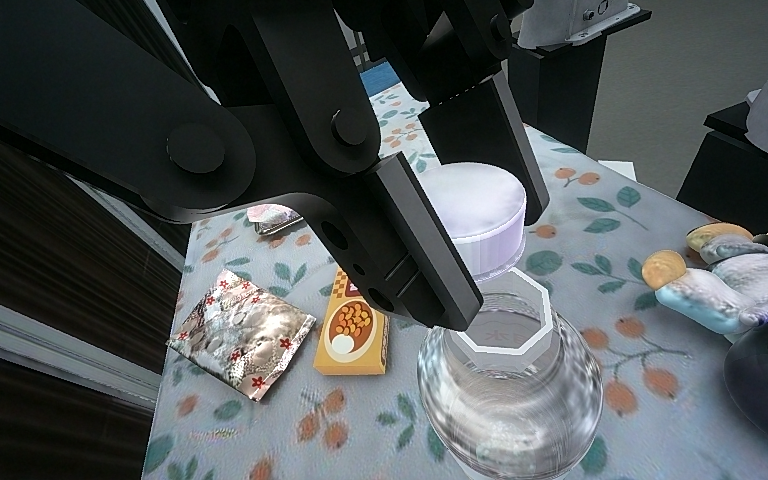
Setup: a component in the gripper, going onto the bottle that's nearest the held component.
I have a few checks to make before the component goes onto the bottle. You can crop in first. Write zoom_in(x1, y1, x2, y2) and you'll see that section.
zoom_in(340, 130, 640, 430)
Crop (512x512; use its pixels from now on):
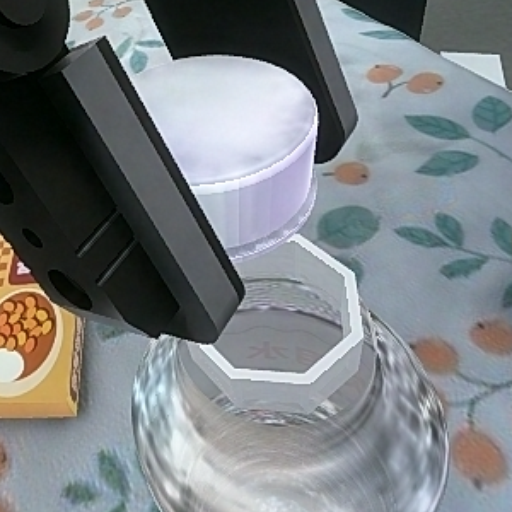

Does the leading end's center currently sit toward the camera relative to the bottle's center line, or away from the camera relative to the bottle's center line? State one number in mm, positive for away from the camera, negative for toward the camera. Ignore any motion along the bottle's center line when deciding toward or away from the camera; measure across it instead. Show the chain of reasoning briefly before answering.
Leading end at [201, 185], bottle at [266, 300]
Gap along the axis ≈ 12.3 mm
Pushed straight on, it lands at [210, 235]
Its miss has a component of 70.3 px away from the camera
Scale that way ≈ 5.4 px/mm
Offset = 70.3 / 5.4 = 13.0 mm
=> 13.0

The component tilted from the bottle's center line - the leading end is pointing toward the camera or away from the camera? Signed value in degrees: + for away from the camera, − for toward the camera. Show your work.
If it were straight, the component would be seen about 43° from end-on
It's seen about 47° from end-on
Its rear end leans 47 - 43 = 4° away from the camera, so its leading end points toward the camera
=> -4

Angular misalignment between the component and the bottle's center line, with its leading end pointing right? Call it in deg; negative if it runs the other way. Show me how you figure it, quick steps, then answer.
Leading end at [201, 185]
10 mm back along its center line: [196, 132]
If it were straight, that would be at [191, 137]
The difference has a component of 5.4 px right
At about 7.46 px/mm, that's 5.4 / 7.46 = 0.7 mm
Its rear end leans asin(0.7 / 10) = 4° that way, so its leading end points left
=> -4

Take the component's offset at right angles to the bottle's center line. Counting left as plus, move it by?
-6.9 mm
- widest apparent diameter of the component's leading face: 218 px
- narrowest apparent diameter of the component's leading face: 145 px
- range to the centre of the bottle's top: 8.4 cm
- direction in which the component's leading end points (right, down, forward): [0.22, 0.73, 0.65]
